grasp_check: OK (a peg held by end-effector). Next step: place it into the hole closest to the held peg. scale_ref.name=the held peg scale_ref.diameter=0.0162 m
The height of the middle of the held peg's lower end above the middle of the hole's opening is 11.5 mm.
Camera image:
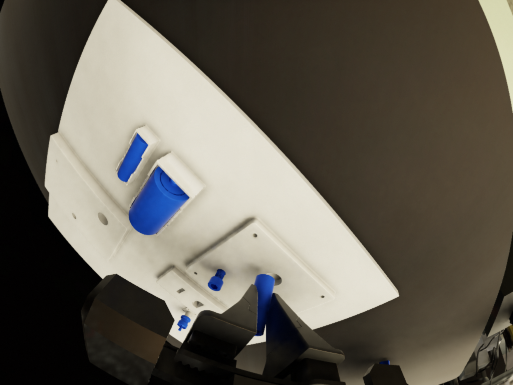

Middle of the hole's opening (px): [272, 279]
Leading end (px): [265, 279]
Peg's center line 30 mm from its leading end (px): [257, 310]
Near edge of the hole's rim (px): [274, 273]
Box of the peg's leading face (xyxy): [255, 273, 275, 284]
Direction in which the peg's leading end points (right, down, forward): [0.22, -0.58, 0.78]
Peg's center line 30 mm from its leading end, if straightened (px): [256, 307]
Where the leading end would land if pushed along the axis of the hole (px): [268, 269]
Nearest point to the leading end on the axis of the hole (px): [269, 289]

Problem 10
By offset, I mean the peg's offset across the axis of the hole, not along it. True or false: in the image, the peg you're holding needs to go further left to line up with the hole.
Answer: False

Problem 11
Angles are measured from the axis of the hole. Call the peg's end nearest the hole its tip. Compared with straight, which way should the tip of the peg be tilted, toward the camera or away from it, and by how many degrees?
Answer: Away from the camera, 8°

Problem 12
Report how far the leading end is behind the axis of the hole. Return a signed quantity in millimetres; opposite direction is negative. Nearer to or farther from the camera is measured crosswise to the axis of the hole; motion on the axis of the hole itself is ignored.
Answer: -12.1

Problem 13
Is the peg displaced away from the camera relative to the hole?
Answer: No
